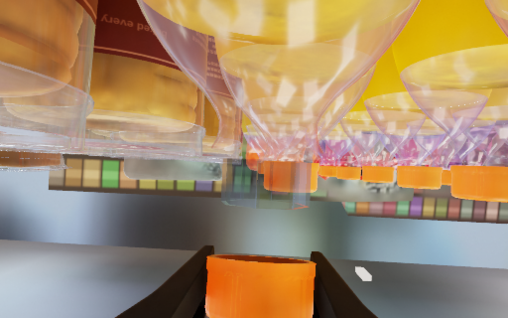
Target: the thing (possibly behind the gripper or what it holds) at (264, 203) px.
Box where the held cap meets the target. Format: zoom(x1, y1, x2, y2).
zoom(170, 128, 360, 318)
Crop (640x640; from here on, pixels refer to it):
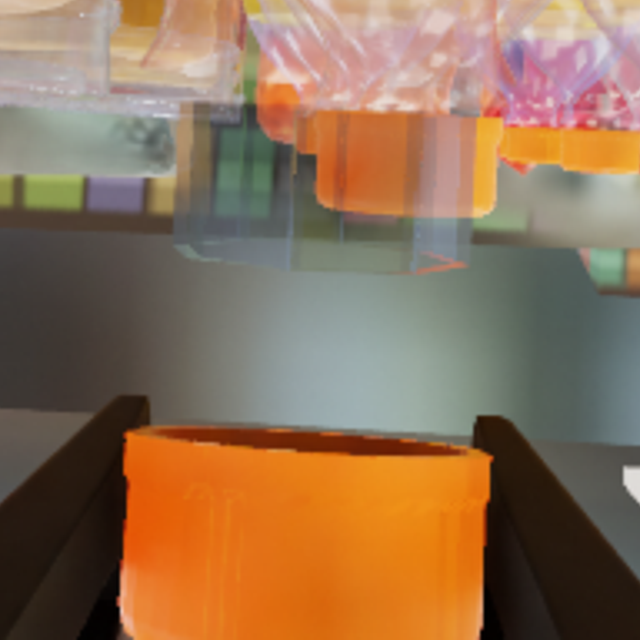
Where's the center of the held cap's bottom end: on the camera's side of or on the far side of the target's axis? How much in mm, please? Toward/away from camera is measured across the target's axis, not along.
Unclear from this view: probably between 5.0 mm to the camera's side and 7.0 mm to the far side. A closer look or another angle would help.
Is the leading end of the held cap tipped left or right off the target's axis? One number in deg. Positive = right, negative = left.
0
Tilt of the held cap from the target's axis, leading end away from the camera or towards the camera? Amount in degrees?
away, 11°
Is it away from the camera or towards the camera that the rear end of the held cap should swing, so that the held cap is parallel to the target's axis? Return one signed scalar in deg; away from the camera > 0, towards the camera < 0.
11
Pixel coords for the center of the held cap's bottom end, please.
(308, 441)
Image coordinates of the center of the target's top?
(317, 254)
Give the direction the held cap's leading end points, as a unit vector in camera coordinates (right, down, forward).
[0.06, -0.98, 0.21]
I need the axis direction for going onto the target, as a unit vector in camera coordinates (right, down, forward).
[0.05, -1.00, 0.02]
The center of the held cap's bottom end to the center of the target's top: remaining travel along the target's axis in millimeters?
16.0 mm
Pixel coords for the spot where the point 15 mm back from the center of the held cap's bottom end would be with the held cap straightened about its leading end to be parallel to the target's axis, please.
(300, 616)
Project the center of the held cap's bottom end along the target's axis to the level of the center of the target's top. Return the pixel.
(317, 255)
